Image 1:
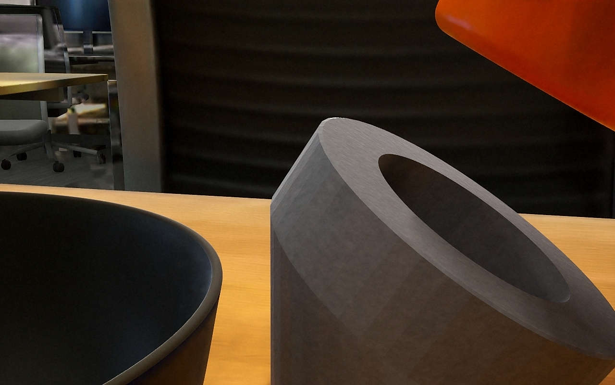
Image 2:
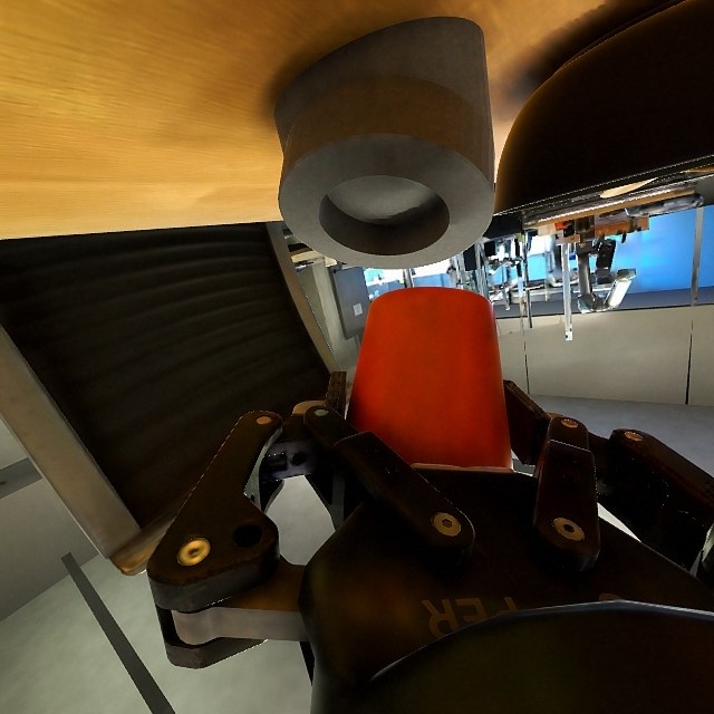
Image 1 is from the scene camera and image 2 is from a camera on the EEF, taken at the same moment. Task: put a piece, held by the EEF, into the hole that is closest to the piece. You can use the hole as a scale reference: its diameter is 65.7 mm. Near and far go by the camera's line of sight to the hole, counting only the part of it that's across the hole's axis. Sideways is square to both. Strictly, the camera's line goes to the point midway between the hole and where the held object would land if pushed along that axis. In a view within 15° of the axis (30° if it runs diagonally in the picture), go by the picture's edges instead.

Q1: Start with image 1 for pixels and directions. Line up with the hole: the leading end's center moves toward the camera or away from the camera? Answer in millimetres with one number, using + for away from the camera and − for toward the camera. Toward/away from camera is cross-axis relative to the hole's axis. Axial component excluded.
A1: 23.2
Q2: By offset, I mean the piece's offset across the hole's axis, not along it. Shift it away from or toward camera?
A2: Away
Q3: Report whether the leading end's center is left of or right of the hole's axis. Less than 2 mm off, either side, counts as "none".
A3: Left
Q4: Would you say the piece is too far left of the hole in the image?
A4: Yes
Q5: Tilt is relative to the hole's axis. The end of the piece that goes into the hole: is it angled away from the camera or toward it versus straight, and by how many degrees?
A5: Toward the camera, 2°
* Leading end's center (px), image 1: (529, 81)
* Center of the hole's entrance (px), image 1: (473, 222)
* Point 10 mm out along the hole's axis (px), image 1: (495, 195)
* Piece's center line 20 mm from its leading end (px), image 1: (578, 6)
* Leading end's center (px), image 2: (429, 303)
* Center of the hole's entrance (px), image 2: (382, 223)
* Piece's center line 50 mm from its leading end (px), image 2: (424, 409)
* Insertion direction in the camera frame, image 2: [0.09, -0.98, 0.19]
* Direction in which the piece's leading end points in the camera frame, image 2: [0.08, -0.99, 0.11]
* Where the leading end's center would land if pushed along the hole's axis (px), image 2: (433, 224)
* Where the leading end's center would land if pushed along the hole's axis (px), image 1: (428, 215)
